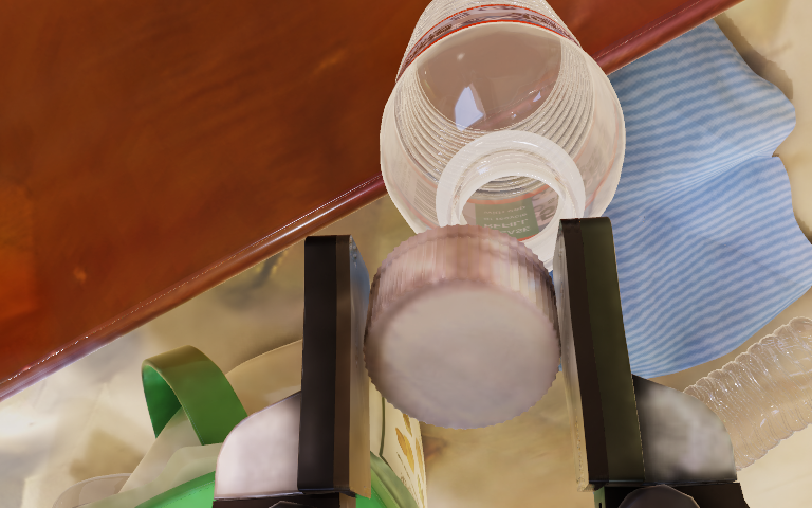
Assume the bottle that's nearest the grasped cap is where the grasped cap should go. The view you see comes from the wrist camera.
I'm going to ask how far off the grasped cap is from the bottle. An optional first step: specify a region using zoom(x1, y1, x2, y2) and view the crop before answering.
zoom(260, 168, 600, 508)
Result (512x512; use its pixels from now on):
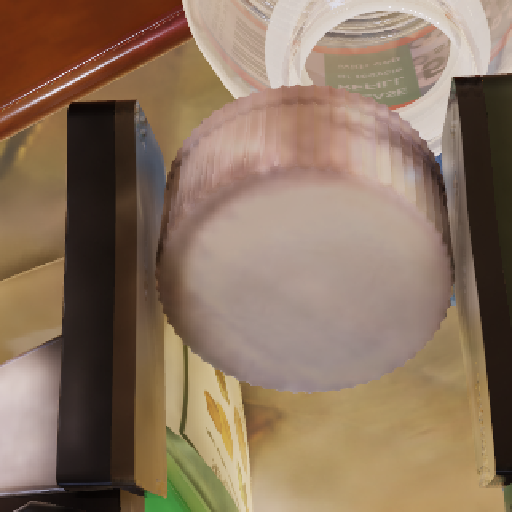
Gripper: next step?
Swing the grasped cap's tail end 8° towards the camera, pivoting on its leading end. Shift the grasped cap 11 mm right. Then push it straight on.
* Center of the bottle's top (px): (382, 89)
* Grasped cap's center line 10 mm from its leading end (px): (303, 258)
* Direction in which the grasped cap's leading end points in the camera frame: [0.06, -0.53, 0.85]
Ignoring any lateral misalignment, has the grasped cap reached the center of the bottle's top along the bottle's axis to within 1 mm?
No
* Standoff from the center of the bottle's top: 31 mm
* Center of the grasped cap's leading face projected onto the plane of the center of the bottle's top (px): (303, 95)
